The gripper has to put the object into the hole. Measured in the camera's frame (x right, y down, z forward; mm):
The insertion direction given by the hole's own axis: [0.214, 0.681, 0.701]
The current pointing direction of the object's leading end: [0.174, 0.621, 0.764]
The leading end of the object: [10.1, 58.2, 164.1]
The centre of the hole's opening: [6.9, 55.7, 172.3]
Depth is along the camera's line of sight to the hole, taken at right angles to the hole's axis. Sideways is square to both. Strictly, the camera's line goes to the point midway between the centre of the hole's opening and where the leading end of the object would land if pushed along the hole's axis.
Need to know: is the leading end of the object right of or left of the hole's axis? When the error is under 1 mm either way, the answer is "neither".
Right

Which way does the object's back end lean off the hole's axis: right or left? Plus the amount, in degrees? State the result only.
Right, 1 degree

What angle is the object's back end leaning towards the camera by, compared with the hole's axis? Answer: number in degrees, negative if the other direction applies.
5

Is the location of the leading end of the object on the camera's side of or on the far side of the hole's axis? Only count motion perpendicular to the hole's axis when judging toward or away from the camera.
Camera's side
